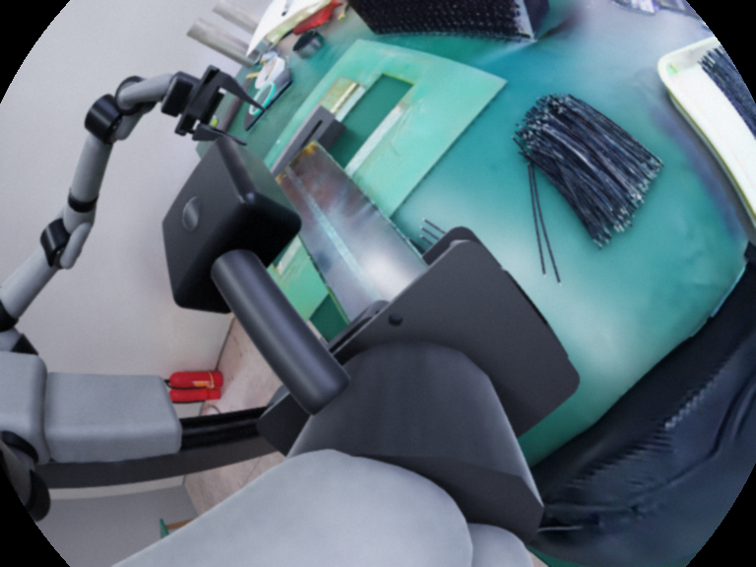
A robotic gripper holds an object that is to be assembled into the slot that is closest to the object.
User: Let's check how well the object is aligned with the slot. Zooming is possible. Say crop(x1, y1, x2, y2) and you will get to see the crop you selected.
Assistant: crop(100, 80, 400, 380)
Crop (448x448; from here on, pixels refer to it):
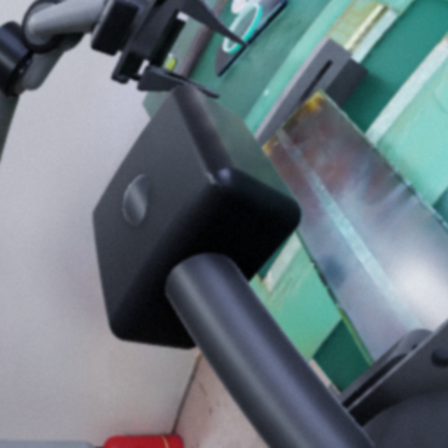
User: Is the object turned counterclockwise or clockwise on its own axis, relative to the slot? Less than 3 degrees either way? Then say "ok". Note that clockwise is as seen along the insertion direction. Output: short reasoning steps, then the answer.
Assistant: Across its leading end, its midline runs from (256, 156) to (320, 89)
Matched to the slot, that would run from (261, 159) to (315, 85)
So it's rolled about 10° clockwise
Answer: clockwise
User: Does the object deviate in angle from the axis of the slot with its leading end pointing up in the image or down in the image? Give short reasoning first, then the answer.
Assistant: Leading end at (287, 122)
50 mm back along its center line: (309, 153)
If it were straight, that would be at (291, 137)
The difference has a component of 19.9 px down in the image
At about 1.45 px/mm, that's 19.9 / 1.45 = 13.7 mm
Its rear end leans asin(13.7 / 50) = 16° that way, so its leading end points up in the image
Answer: up
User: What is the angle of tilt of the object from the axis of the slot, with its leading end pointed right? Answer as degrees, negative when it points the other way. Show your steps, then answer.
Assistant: Leading end at (287, 122)
50 mm back along its center line: (309, 153)
If it were straight, that would be at (291, 137)
The difference has a component of 16.3 px right
At about 1.53 px/mm, that's 16.3 / 1.53 = 10.7 mm
Its rear end leans asin(10.7 / 50) = 12° that way, so its leading end points left
Answer: -12
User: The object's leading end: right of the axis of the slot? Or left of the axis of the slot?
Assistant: left
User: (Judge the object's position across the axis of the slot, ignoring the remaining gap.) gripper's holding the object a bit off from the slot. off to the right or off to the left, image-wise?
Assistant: to the left
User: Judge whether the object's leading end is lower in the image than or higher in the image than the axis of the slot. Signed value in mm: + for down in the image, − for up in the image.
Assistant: 16.4
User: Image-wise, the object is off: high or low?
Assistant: Low
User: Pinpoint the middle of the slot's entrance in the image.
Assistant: (302, 99)
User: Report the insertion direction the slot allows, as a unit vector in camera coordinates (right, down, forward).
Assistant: [-0.32, -0.57, 0.76]
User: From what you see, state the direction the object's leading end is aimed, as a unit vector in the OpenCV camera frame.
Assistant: [-0.50, -0.71, 0.49]
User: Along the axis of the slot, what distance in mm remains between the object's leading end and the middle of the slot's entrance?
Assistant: Unclear from nearly end-on: roughly 0 to 14 mm. A look from the side would help.
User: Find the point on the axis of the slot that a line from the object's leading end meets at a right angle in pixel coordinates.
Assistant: (302, 99)
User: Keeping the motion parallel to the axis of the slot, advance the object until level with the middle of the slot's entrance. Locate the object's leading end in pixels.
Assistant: (287, 122)
